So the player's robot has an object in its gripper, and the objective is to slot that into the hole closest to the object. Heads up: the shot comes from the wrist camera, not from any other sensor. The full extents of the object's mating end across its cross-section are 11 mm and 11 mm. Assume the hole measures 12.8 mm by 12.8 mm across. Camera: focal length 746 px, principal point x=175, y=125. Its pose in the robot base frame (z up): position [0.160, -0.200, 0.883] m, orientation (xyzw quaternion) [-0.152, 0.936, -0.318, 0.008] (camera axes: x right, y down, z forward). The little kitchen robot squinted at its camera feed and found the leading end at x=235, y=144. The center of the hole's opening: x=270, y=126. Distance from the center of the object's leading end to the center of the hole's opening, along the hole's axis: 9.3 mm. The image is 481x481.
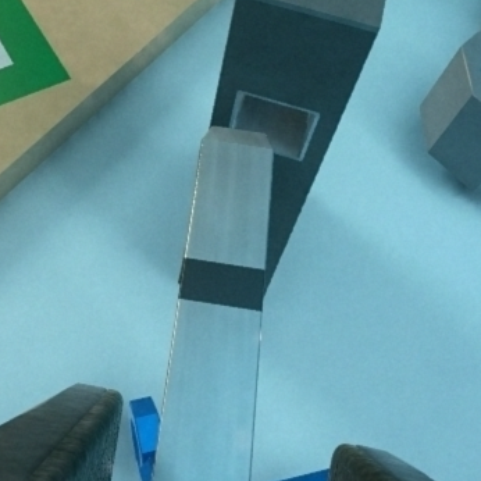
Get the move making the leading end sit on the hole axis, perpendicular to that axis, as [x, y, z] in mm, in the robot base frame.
[-4.7, 0.0, -5.0]
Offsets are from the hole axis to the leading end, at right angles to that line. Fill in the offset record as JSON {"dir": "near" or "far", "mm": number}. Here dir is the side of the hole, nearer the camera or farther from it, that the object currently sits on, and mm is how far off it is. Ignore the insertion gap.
{"dir": "near", "mm": 4.9}
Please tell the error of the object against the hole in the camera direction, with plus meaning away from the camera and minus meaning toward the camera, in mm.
-4.9 mm
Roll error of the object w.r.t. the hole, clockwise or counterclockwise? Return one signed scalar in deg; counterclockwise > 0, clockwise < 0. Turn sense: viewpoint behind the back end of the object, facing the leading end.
2
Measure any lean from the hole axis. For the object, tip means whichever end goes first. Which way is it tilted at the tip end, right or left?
left
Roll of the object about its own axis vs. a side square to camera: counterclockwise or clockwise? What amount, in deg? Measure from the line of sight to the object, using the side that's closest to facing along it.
3° clockwise
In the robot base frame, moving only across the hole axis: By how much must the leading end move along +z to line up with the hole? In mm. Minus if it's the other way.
-5.0
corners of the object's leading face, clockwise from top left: x=209, y=122, x=269, y=130, x=260, y=165, x=203, y=156
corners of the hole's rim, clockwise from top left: x=240, y=92, x=316, y=114, x=299, y=158, x=229, y=138
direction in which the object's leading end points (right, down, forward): [0.14, -0.78, 0.61]
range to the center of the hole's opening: 12.8 cm
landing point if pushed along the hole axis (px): x=248, y=101
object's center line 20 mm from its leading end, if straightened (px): x=201, y=251
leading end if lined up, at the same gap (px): x=258, y=169
